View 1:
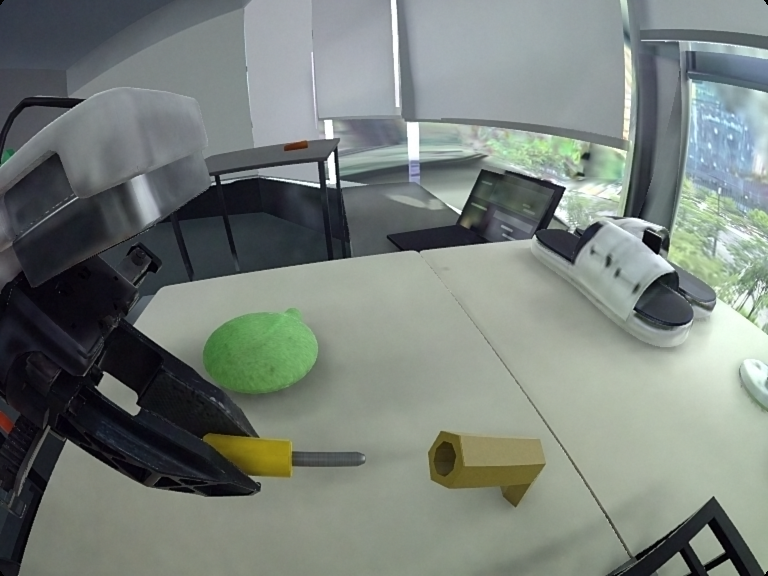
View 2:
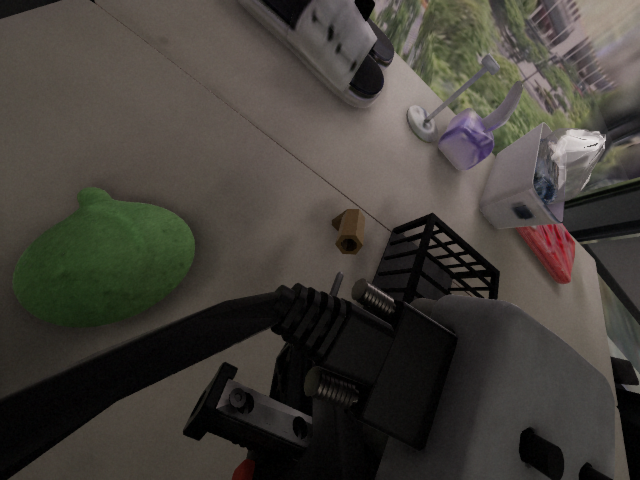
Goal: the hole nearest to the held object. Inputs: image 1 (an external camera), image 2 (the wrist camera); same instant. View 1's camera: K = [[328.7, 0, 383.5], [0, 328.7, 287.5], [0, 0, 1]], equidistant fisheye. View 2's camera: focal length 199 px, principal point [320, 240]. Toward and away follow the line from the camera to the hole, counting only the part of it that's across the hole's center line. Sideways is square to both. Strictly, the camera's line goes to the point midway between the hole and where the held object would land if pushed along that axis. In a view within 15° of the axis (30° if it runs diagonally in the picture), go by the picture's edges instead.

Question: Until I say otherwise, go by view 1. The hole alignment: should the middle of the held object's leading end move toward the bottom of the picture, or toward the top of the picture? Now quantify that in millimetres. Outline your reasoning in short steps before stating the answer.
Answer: Leading end at [364, 458], hole at [444, 458]
Gap along the axis ≈ 34.9 mm
Pushed straight in, it lands at [438, 464]
Its miss has a component of 5.9 px toward the bottom of the picture
Scale that way ≈ 2.23 px/mm
Offset = 5.9 / 2.23 = 2.6 mm
=> 2.6 mm up
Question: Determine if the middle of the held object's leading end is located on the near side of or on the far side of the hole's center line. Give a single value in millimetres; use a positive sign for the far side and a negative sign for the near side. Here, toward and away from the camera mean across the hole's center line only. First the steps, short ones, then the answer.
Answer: View 1: leading end at [364, 458], hole at [444, 458]
View 2: leading end at [341, 272], hole at [348, 245]
Let g be the gap along the axis, d the offset away from view 1's camera, and s the offset downward in view 1
s ≈ 2.6 mm
In view 1 it looks 30.2 mm out along the axis: 0.8 g + 0.59 d - 0.01 s = 30.2
In view 2 it looks -2.5 mm across the axis (right is positive): -0.93 d + 0.36 s = -2.5
Solving: g = 35.1 mm, d = 3.7 mm
=> 3.7
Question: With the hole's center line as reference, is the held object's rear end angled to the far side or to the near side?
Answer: Far side
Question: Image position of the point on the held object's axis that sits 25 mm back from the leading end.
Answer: [299, 459]
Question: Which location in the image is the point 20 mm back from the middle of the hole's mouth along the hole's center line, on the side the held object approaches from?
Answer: [403, 456]
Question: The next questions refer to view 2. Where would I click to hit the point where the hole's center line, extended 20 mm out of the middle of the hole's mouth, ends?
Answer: [346, 258]
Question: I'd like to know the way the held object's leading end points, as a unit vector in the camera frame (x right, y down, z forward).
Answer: [0.36, -0.71, 0.60]
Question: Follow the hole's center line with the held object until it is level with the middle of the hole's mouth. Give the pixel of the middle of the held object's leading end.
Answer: [345, 247]
